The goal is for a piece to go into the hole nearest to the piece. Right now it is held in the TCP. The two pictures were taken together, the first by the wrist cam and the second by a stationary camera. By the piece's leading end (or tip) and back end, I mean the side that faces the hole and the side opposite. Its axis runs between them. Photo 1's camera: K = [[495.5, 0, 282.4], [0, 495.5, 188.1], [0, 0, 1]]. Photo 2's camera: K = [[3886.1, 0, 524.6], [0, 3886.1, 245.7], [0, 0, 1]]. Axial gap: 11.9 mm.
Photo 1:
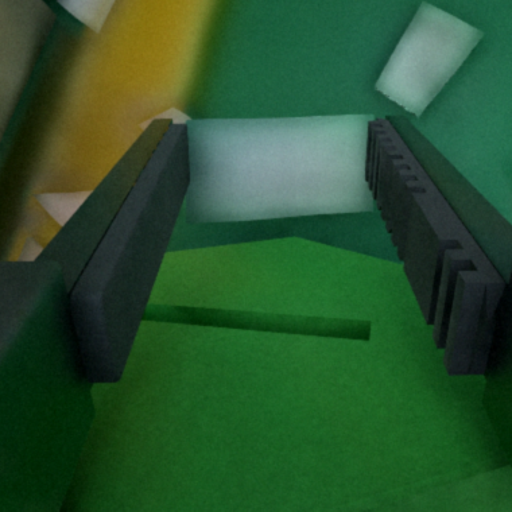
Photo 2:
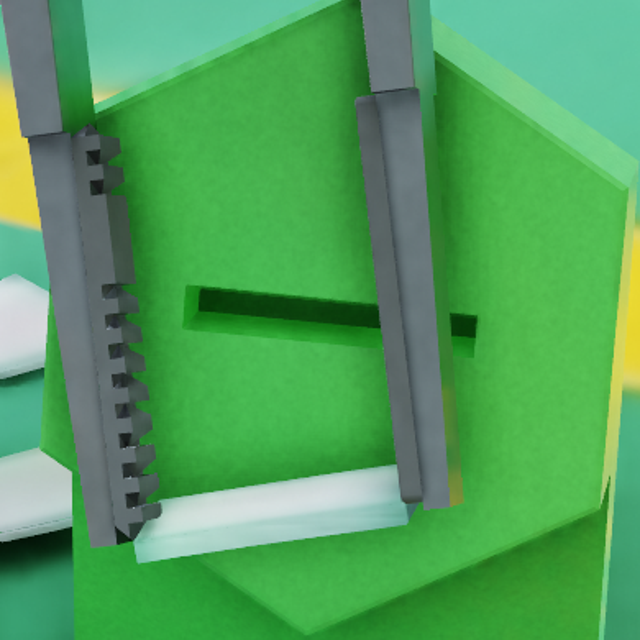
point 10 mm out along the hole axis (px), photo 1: [245, 265]
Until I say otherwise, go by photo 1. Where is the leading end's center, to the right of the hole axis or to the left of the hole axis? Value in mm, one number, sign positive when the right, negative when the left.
7
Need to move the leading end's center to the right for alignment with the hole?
no
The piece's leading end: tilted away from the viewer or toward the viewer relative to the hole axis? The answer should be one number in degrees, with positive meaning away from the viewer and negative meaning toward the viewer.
-1.4
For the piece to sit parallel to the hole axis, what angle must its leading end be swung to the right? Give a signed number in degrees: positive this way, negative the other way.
-0.5
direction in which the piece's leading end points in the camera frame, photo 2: [0.08, -0.22, 0.97]
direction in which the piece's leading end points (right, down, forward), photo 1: [0.03, 0.98, 0.20]
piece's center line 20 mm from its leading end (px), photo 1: [277, 120]
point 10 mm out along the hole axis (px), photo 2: [318, 337]
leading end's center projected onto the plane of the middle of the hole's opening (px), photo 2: [308, 467]
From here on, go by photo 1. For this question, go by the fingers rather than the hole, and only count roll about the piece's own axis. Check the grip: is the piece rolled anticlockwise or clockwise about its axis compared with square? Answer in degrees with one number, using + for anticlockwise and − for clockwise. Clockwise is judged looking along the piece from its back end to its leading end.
1.5
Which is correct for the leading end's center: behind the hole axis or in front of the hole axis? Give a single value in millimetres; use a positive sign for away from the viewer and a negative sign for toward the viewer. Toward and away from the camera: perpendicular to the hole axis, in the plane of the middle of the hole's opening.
20
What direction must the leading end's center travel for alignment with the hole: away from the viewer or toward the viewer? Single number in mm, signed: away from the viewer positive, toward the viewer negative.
-20
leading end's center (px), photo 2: [295, 489]
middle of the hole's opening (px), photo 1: [247, 320]
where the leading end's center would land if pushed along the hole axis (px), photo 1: [281, 272]
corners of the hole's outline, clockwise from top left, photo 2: [185, 284], [477, 314], [473, 359], [182, 329]
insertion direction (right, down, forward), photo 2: [0.10, -0.20, 0.98]
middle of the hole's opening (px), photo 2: [329, 321]
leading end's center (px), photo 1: [280, 218]
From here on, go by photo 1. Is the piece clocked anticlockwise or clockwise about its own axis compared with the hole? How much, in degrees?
anticlockwise, 14.5 degrees
